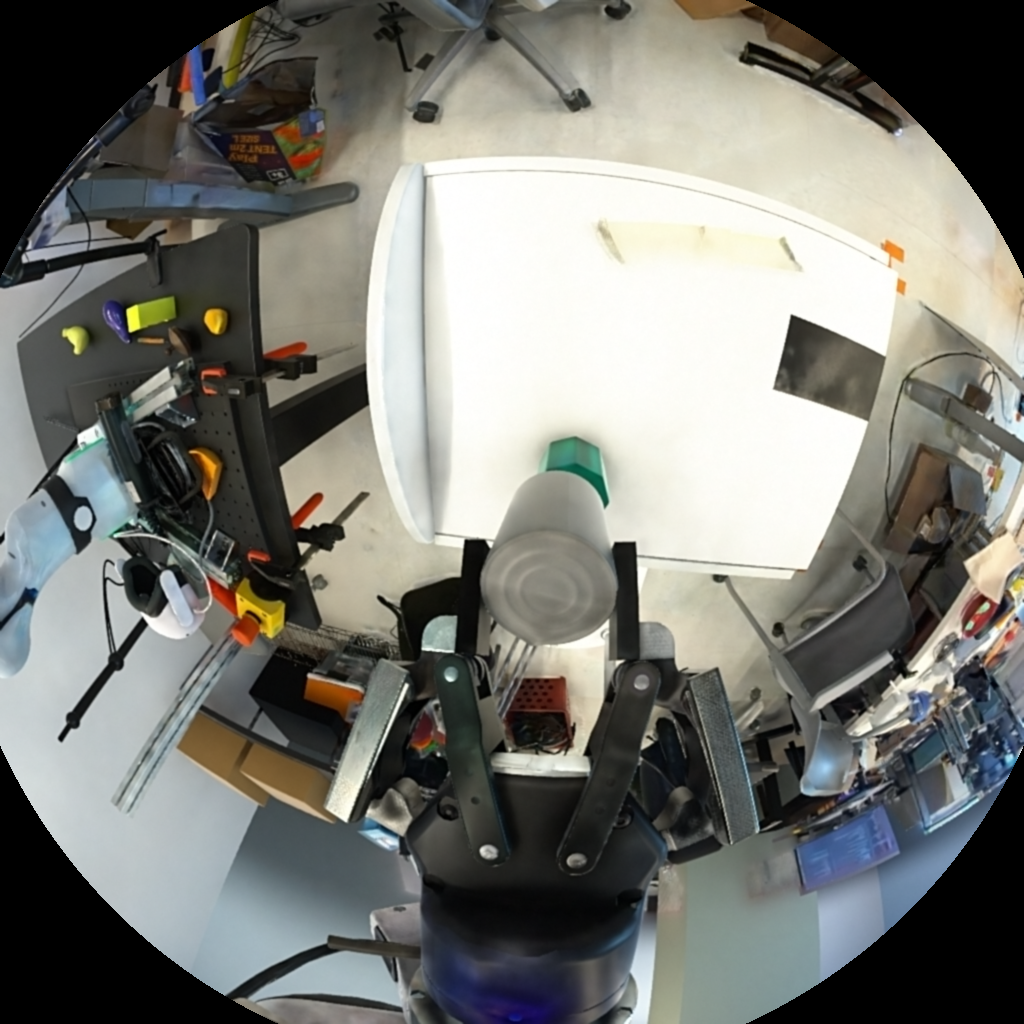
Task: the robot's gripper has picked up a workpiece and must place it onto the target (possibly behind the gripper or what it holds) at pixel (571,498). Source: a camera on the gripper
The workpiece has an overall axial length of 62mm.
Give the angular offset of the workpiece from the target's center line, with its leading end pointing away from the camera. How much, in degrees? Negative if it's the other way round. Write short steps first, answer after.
If it were straight, the workpiece would be seen about 32° from end-on
It's seen about 23° from end-on
Its tail end leans 32 - 23 = 9° toward the camera, so its leading end points away from the camera
So: 9
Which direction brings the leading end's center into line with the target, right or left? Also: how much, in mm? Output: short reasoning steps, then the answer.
Leading end at [556, 515], target at [571, 498]
Gap along the axis ≈ 30.9 mm
Pushed straight on, it lands at [559, 484]
Its miss has a component of 12.6 px left
Scale that way ≈ 1.9 px/mm
Offset = 12.6 / 1.9 = 6.6 mm
So: right, 6.6 mm
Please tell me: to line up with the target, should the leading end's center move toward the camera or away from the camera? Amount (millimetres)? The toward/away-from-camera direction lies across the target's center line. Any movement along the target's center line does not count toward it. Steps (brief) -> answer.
Leading end at [556, 515], target at [571, 498]
Gap along the axis ≈ 30.9 mm
Pushed straight on, it lands at [559, 484]
Its miss has a component of 13.9 px toward the camera
Scale that way ≈ 1.67 px/mm
Offset = 13.9 / 1.67 = 8.3 mm
So: away, 8.3 mm
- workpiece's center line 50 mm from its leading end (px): [550, 574]
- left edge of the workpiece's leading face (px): [509, 513]
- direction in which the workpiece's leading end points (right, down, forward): [0.14, -0.38, 0.91]
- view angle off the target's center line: 30°
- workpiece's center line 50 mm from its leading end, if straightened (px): [548, 592]
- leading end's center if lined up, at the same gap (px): [570, 532]
